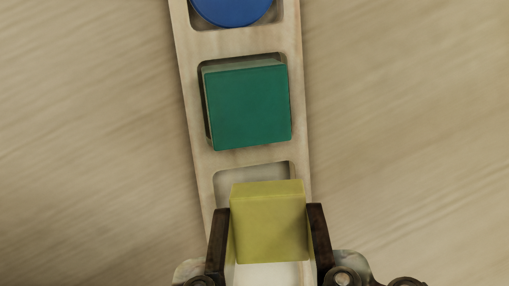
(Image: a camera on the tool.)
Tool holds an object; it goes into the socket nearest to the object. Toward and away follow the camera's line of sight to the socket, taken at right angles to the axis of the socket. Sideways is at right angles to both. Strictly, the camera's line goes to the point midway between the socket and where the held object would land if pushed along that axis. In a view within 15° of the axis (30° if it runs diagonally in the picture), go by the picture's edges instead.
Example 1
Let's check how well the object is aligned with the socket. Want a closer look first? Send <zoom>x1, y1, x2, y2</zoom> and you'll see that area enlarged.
<zoom>160, 116, 330, 286</zoom>
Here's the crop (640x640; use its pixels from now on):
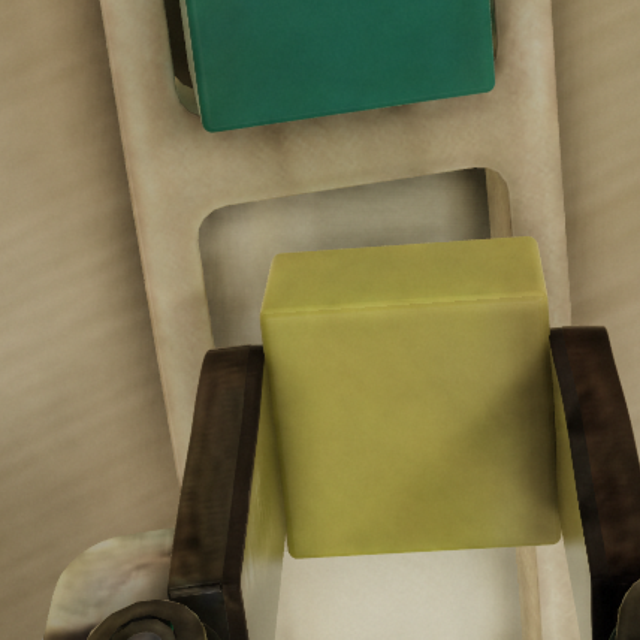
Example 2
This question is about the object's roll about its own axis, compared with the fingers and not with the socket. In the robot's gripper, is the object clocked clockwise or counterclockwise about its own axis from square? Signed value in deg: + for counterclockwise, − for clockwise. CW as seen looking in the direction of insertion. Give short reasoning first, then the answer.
Across its leading end, its midline runs from [285, 370] to [543, 353]
Square in the fingers, that would run from [285, 370] to [543, 353]
So it's rolled about 0°
Answer: 0
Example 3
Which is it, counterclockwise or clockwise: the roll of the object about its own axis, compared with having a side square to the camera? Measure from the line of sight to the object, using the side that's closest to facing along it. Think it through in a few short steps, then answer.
Across its leading end, its midline runs from [285, 370] to [543, 353]
Square to the camera, that would run from [284, 360] to [543, 363]
So it's rolled about 5° counterclockwise
Answer: counterclockwise
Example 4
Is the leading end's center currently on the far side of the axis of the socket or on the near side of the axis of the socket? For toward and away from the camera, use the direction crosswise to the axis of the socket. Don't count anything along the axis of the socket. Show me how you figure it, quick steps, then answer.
Leading end at [413, 361], socket at [368, 326]
Gap along the axis ≈ 10.2 mm
Pushed straight in, it lands at [397, 325]
Its miss has a component of 10.7 px to the far side
Scale that way ≈ 6.91 px/mm
Offset = 10.7 / 6.91 = 1.5 mm
Answer: far side
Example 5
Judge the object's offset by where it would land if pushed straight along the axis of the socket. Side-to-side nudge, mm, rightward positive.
-3.5 mm
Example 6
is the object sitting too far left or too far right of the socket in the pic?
too far right
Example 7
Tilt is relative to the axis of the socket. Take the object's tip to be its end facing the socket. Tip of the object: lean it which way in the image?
Left
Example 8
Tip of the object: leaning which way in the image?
Right
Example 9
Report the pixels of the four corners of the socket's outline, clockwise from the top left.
[193, 211], [508, 161], [527, 431], [233, 485]
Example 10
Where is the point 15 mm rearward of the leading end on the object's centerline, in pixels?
[413, 424]
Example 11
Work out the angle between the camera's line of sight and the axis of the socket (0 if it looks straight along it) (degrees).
28°
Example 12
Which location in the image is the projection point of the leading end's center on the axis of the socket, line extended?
[383, 363]
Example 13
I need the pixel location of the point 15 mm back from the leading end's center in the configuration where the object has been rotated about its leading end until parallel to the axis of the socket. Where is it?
[441, 423]
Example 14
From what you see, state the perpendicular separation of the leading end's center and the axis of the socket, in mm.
3.9 mm
